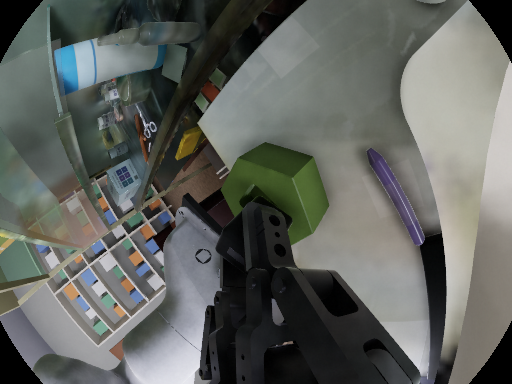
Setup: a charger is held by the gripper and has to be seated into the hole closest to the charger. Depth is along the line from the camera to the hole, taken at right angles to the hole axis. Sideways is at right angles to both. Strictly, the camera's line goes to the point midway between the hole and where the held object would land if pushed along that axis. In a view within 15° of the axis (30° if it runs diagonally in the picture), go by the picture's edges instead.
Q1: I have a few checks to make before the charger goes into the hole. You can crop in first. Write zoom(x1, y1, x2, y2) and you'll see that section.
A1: zoom(210, 150, 370, 310)
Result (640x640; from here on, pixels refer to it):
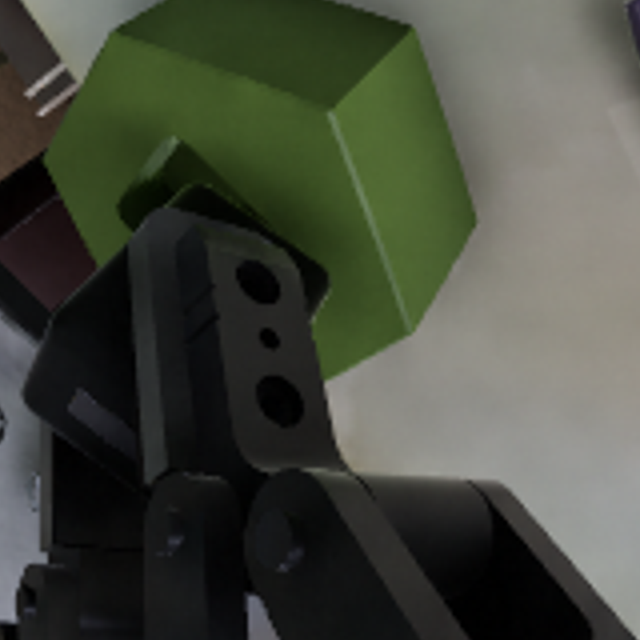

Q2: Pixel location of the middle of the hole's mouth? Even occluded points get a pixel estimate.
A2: (205, 239)

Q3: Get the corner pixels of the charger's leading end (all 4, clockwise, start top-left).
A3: (200, 172), (339, 270), (275, 350), (151, 261)

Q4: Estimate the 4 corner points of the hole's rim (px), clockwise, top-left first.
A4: (171, 127), (316, 272), (233, 334), (111, 210)

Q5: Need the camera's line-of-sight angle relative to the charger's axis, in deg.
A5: 41°

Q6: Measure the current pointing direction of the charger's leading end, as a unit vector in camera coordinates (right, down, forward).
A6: [0.46, -0.42, 0.78]

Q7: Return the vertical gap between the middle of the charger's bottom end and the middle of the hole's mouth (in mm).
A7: 6 mm

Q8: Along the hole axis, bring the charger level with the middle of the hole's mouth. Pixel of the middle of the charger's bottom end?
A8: (257, 247)

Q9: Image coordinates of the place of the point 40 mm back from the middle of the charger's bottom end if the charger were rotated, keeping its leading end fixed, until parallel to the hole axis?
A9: (87, 425)

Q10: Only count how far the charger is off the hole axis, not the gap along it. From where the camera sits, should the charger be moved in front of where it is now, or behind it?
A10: behind

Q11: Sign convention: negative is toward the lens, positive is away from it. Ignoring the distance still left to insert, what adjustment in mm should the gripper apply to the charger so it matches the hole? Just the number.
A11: 9

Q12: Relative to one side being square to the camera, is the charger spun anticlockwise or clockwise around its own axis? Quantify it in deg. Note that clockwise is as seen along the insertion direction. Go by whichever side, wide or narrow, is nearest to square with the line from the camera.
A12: anticlockwise, 3°

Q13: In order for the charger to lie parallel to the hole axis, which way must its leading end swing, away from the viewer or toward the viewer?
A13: toward

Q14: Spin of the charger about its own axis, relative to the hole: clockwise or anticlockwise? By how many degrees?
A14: anticlockwise, 10°

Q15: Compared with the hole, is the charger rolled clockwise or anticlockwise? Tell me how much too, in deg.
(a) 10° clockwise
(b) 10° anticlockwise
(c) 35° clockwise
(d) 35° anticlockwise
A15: b

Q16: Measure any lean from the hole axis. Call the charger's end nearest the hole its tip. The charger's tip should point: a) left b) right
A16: b
